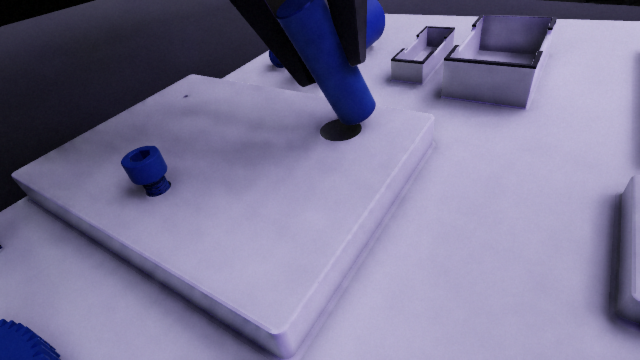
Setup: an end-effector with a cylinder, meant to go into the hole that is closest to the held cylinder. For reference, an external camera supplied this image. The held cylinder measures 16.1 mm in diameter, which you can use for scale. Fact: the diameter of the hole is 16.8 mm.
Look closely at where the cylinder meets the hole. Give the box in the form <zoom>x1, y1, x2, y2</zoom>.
<zoom>240, 0, 430, 190</zoom>
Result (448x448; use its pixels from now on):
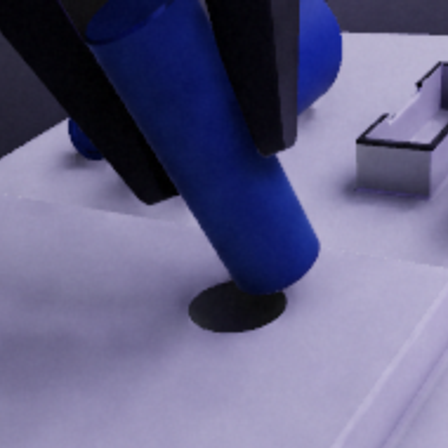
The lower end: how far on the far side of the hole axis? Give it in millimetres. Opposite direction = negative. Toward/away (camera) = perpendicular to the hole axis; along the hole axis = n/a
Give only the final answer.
6
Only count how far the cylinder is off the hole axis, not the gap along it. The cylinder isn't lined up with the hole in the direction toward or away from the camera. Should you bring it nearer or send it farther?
Nearer
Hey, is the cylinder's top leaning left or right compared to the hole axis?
Left
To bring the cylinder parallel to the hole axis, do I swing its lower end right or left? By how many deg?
Left, 20°
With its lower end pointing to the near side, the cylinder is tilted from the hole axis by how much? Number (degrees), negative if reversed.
-9
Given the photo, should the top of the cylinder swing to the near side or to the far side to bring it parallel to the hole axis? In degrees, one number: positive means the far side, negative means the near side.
9
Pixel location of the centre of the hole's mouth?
[237, 304]
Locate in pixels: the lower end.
[277, 262]
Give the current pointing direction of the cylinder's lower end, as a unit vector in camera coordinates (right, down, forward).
[0.47, 0.59, 0.66]
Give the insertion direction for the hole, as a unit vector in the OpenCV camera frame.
[0.14, 0.76, 0.63]
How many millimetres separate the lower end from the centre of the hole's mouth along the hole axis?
4 mm
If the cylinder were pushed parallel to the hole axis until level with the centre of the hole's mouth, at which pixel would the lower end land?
[278, 281]
